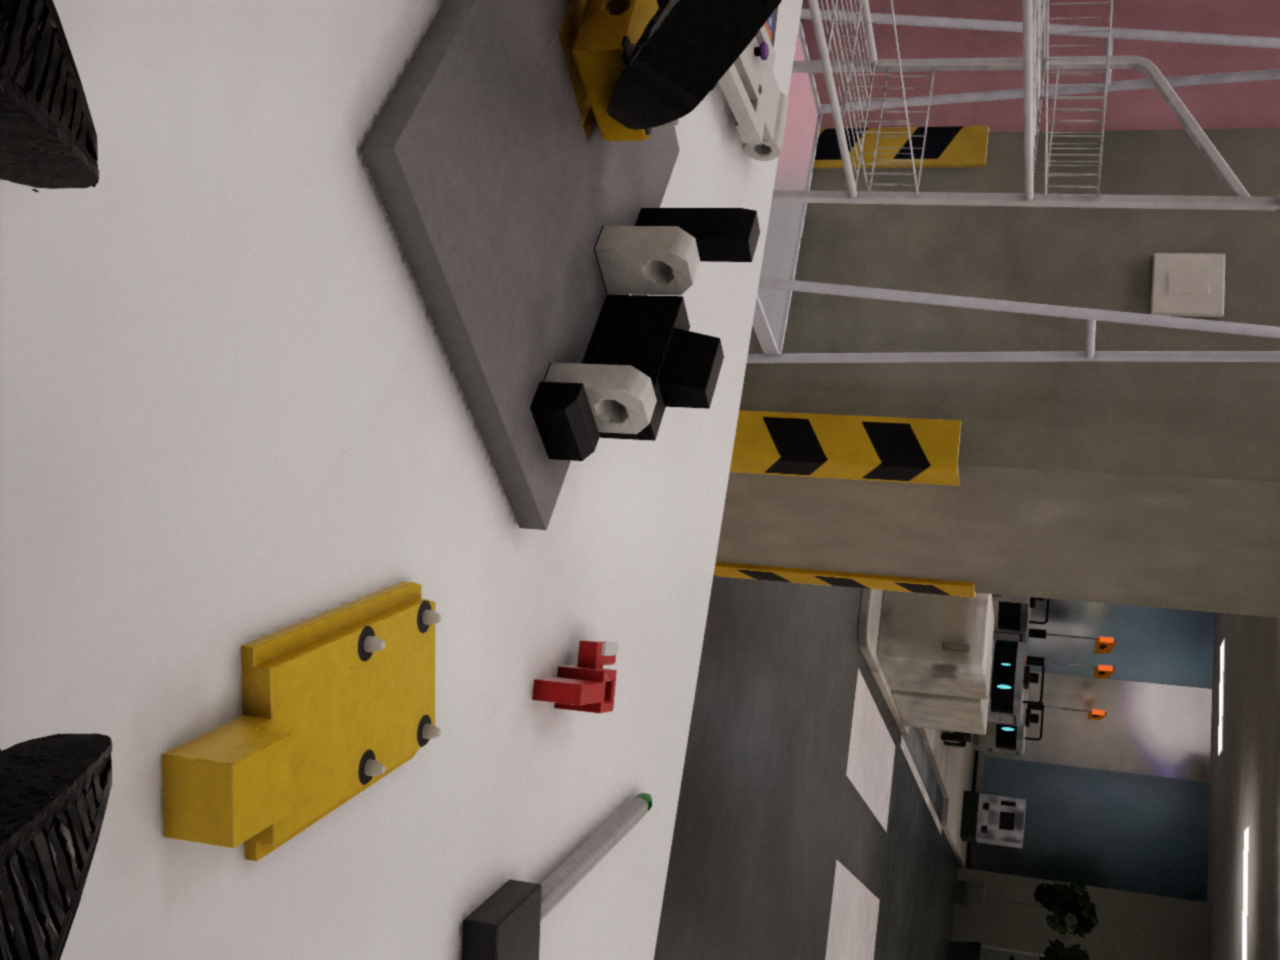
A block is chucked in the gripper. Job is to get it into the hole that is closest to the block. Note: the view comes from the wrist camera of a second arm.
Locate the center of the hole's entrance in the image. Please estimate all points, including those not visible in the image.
[590, 52]
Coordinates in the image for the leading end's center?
[599, 52]
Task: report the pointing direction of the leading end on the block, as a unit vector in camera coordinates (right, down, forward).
[-0.95, -0.06, 0.29]
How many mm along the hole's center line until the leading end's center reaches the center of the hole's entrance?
3.5 mm
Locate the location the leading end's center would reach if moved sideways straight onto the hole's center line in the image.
[599, 51]
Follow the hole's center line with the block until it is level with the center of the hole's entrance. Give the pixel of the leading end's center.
[591, 52]
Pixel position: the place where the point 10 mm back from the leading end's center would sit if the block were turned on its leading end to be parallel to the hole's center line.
[625, 51]
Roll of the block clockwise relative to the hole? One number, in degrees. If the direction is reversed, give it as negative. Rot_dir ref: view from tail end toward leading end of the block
-11
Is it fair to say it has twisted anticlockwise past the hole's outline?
Yes
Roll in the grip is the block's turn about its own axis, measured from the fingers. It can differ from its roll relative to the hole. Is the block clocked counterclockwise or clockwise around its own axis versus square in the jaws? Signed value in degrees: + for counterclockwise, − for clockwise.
12
